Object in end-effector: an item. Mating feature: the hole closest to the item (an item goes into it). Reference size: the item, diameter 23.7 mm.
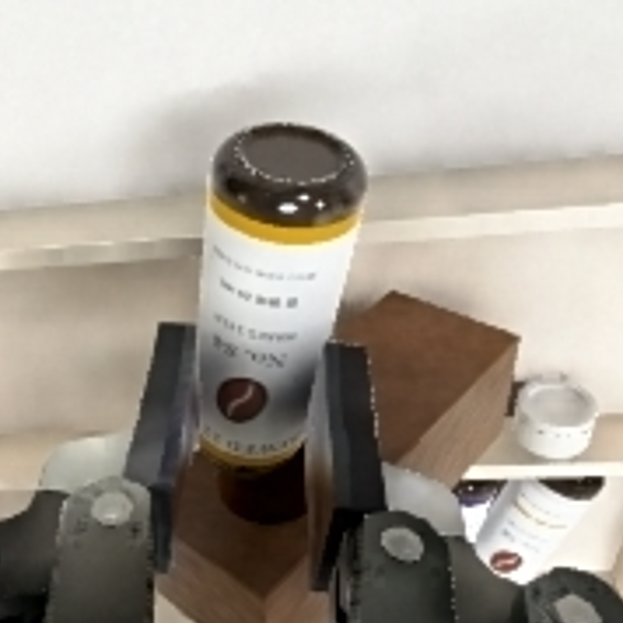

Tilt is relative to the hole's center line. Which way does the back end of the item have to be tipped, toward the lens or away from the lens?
Away from the lens
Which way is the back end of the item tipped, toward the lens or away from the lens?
Toward the lens
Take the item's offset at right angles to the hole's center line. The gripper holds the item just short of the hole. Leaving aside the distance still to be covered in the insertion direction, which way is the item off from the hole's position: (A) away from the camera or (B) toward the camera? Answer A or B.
A
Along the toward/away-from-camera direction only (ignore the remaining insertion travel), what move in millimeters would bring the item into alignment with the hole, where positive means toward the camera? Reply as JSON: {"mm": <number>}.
{"mm": 1.7}
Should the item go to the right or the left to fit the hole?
It should go to the right.
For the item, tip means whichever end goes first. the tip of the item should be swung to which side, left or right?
right
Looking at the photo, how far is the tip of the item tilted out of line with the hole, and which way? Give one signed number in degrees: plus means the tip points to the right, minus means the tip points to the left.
-10.4°
